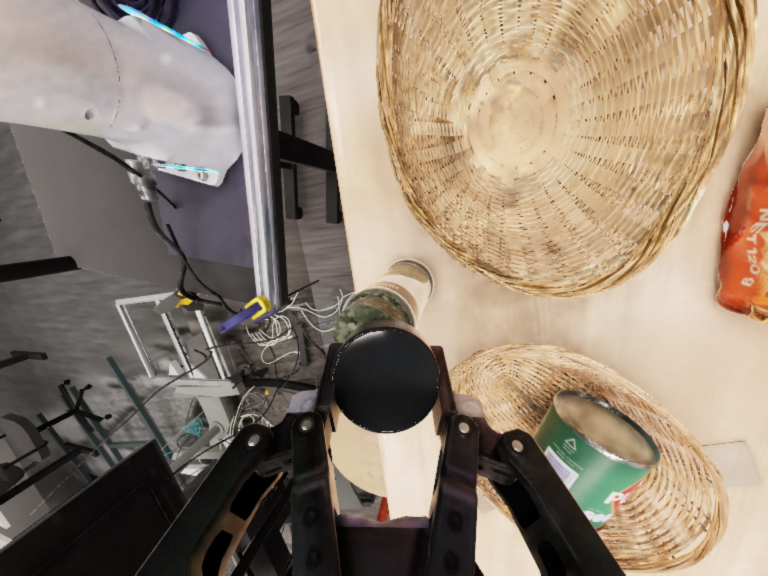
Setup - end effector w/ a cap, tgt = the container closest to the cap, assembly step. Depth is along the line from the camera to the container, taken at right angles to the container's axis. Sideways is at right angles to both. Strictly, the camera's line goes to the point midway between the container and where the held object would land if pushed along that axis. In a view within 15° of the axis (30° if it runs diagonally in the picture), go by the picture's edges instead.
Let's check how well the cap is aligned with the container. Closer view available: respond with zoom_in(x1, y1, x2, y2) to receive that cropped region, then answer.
zoom_in(270, 240, 510, 480)
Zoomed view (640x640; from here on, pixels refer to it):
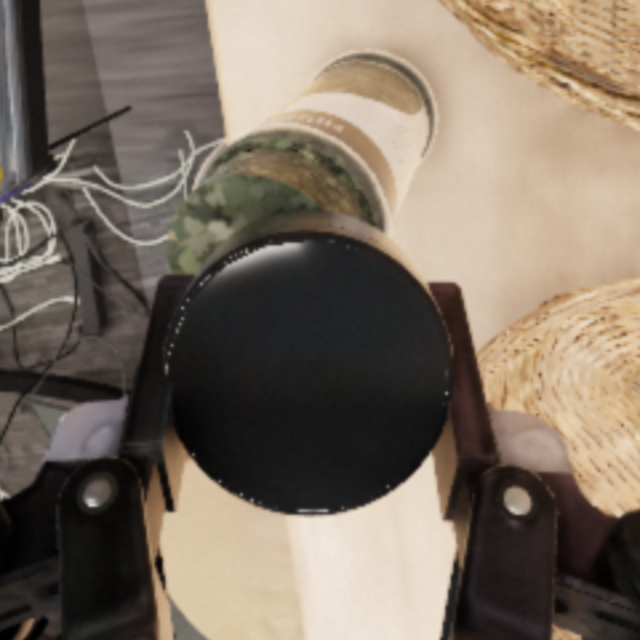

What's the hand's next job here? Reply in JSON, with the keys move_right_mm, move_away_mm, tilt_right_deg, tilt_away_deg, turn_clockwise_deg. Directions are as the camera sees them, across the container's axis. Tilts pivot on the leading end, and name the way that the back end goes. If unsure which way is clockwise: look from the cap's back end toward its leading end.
{"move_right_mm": -16.5, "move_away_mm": 0.0, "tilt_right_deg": -7, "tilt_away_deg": 19, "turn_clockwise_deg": 0}

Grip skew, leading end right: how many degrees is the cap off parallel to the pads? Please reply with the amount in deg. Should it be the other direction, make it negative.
1
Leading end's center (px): [309, 335]
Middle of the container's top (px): [256, 266]
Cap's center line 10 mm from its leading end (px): [308, 355]
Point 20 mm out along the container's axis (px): [217, 317]
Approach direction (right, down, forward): [0.29, -0.28, 0.91]
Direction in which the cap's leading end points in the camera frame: [0.03, -0.07, 1.00]
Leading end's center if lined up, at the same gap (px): [239, 288]
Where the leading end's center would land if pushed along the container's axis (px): [322, 309]
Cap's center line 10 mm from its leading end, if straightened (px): [294, 365]
